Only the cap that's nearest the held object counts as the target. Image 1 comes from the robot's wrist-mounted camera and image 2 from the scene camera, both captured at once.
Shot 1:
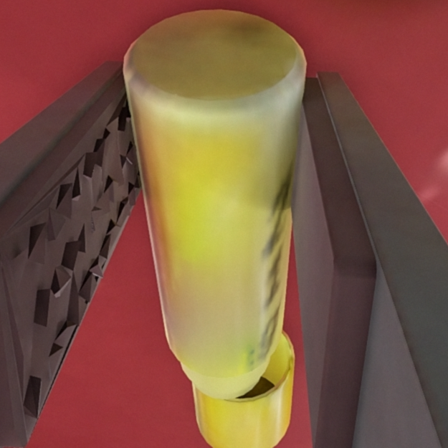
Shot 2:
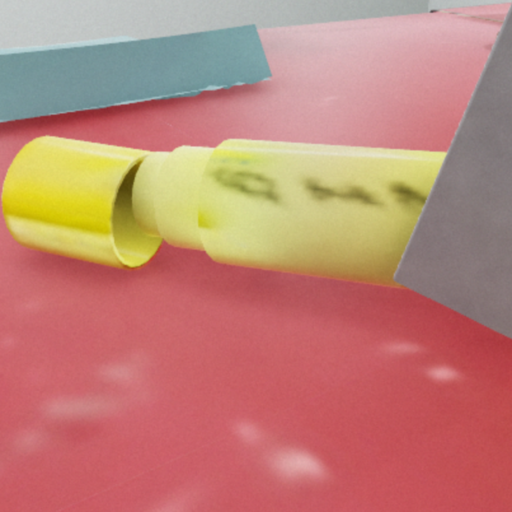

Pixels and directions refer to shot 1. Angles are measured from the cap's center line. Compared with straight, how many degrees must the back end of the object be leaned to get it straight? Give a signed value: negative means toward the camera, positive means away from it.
+5°

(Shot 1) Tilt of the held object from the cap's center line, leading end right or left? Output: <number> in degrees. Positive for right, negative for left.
-1

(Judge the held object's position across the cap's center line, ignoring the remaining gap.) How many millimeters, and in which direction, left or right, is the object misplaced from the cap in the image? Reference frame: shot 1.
3.8 mm, left

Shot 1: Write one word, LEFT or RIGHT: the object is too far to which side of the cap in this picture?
LEFT

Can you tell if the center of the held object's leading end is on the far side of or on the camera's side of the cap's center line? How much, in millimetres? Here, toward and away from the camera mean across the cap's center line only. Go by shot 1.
camera's side, 2.2 mm

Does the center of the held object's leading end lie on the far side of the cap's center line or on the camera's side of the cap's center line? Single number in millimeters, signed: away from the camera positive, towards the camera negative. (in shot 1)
-2.2

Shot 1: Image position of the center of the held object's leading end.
(225, 362)

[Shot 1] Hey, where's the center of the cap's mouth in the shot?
(242, 356)

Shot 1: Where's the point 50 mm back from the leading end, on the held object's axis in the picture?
(220, 215)

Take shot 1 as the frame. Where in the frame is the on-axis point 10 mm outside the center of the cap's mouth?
(241, 330)

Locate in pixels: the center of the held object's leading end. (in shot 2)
(157, 194)

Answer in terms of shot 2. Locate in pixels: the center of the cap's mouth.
(143, 211)

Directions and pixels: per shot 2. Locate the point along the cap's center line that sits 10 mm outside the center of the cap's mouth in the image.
(187, 219)

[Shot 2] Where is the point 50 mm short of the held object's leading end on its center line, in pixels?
(398, 218)

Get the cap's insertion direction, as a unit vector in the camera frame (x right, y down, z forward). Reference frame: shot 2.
[-0.93, -0.16, 0.32]

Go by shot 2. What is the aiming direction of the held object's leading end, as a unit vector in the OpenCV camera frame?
[-0.92, -0.10, 0.37]

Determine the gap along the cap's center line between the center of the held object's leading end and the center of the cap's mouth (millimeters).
1.2 mm

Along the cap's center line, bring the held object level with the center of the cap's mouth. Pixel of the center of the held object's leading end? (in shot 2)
(152, 193)

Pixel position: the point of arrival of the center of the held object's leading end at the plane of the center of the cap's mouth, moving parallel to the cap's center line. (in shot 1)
(225, 365)
